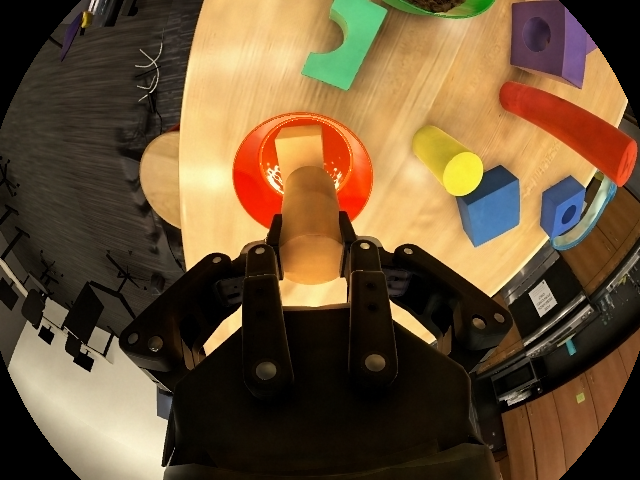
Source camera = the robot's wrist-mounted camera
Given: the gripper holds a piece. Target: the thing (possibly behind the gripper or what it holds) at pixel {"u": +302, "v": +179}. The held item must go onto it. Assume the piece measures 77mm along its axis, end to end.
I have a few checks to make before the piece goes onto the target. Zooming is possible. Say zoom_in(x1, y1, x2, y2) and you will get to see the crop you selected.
zoom_in(200, 80, 430, 310)
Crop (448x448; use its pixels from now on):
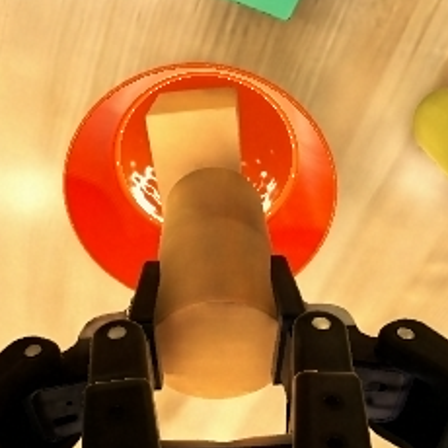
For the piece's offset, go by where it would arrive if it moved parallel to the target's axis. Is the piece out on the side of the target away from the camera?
No
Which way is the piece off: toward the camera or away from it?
Toward the camera, 5.4 mm.
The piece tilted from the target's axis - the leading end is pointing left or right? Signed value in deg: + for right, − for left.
-4
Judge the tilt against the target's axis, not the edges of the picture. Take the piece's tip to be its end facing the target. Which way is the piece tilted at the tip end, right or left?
Left
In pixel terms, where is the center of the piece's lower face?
[214, 211]
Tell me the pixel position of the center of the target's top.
[200, 193]
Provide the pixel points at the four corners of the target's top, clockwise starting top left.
[144, 116], [236, 108], [247, 261], [171, 265]
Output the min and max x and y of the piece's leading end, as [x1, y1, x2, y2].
[165, 166, 262, 251]
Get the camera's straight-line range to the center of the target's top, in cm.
20.2 cm
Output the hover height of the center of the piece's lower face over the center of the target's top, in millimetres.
23.7 mm
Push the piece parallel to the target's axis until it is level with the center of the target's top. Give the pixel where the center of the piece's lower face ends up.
[216, 184]
